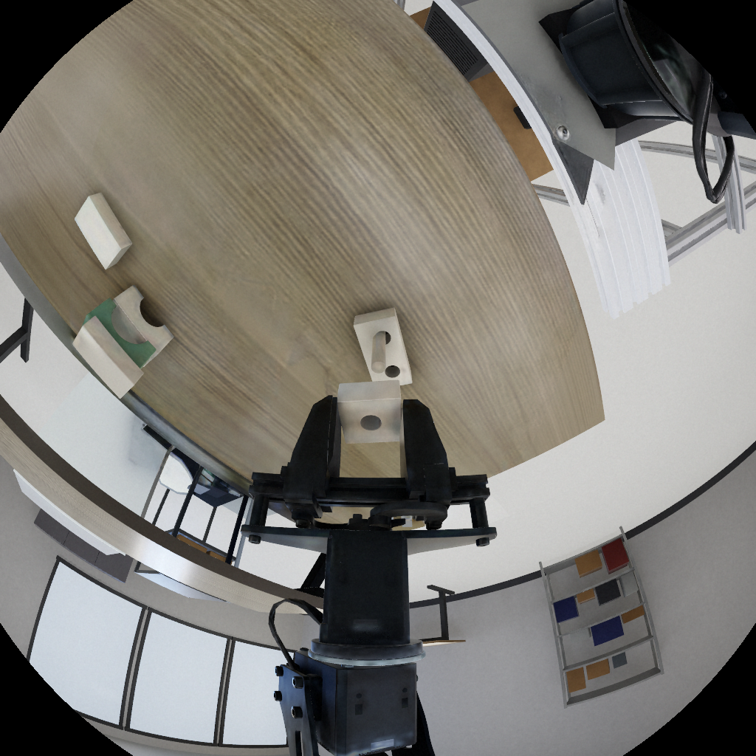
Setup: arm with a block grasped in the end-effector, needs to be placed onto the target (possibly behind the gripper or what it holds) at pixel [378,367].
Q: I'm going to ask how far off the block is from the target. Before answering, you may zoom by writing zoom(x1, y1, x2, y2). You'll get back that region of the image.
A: zoom(330, 340, 430, 440)
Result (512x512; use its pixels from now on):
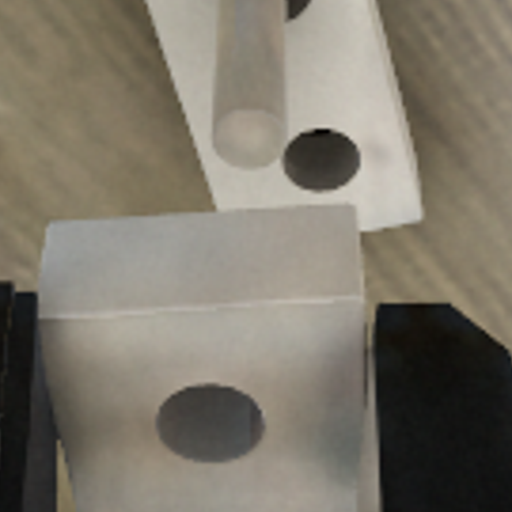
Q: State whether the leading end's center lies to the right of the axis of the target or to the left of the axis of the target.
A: left
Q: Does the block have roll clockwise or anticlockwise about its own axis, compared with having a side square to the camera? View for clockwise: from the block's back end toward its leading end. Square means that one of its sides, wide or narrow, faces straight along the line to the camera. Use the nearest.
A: anticlockwise
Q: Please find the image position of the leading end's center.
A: (214, 323)
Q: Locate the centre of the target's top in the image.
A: (248, 141)
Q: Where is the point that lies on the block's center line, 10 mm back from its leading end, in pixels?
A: (212, 390)
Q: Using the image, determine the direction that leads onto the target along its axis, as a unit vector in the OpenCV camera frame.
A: [0.01, -0.61, 0.79]
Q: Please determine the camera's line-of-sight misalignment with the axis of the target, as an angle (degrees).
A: 36°
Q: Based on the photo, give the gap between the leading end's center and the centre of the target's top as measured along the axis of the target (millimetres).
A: 32.3 mm
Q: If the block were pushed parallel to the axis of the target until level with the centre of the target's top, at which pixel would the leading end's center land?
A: (222, 138)
